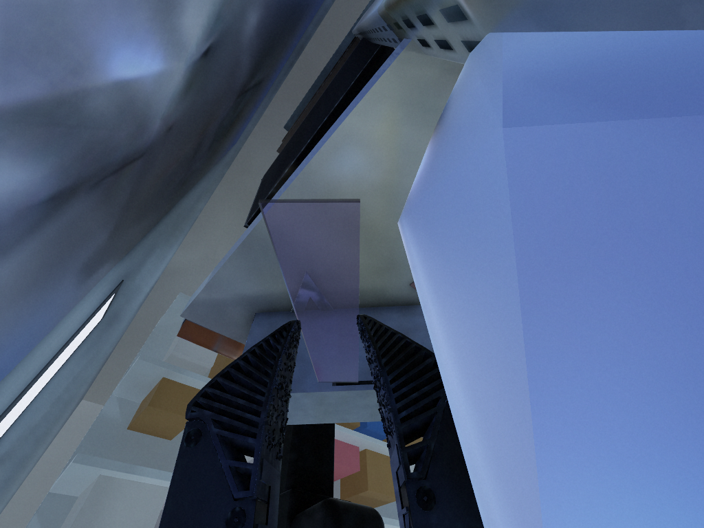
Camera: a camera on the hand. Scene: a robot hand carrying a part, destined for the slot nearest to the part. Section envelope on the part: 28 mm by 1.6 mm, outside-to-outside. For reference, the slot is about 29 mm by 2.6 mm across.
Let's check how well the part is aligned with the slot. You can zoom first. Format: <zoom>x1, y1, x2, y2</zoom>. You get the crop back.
<zoom>220, 260, 380, 420</zoom>
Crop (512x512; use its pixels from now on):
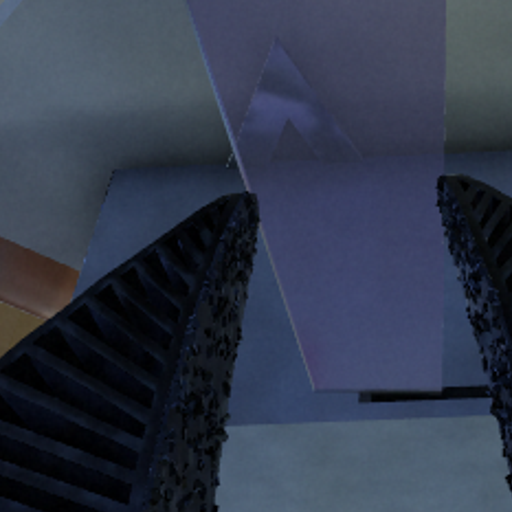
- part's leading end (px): (378, 389)
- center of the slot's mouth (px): (435, 393)
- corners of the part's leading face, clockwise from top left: (314, 385), (442, 386), (442, 394), (314, 393)
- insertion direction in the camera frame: [0.05, 0.79, 0.62]
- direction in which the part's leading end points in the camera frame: [0.01, 0.63, 0.78]
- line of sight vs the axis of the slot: 30°
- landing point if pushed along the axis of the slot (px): (379, 397)
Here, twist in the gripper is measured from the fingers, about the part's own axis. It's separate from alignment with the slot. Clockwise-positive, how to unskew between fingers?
-6°
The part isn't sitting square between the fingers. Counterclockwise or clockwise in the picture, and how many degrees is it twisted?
Clockwise, 6°
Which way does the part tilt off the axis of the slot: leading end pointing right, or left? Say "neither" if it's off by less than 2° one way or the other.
neither
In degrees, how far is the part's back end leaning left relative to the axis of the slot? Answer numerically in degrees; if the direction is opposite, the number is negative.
-1
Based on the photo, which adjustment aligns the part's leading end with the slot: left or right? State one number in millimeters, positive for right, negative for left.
12.3
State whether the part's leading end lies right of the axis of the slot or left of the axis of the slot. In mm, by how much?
left, 12.3 mm
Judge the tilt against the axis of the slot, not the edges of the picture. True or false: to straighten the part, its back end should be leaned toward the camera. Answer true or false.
false
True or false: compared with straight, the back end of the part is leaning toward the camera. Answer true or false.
true
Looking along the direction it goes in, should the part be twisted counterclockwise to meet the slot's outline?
Yes.
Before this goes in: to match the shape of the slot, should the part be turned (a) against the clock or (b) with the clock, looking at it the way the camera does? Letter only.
a
